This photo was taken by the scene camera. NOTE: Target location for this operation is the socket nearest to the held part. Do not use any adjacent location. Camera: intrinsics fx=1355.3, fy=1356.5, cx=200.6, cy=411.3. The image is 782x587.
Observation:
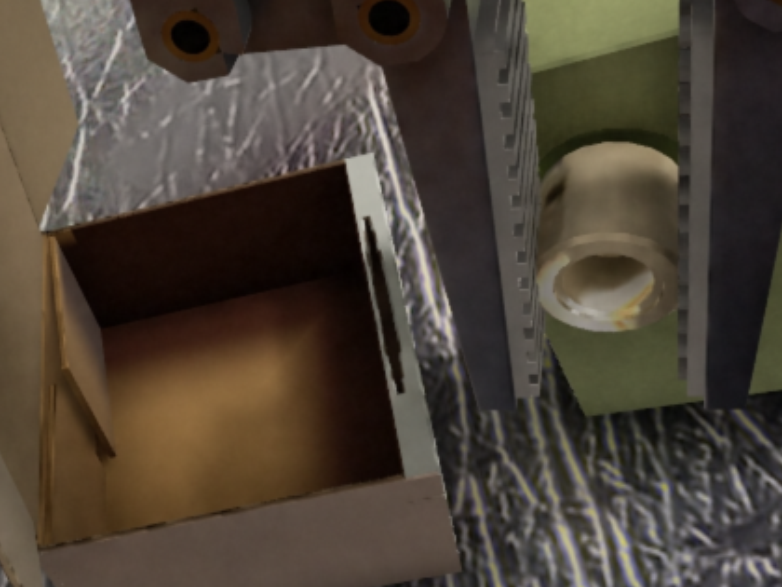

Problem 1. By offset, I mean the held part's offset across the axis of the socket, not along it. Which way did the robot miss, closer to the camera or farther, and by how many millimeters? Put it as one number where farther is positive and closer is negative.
-6 mm
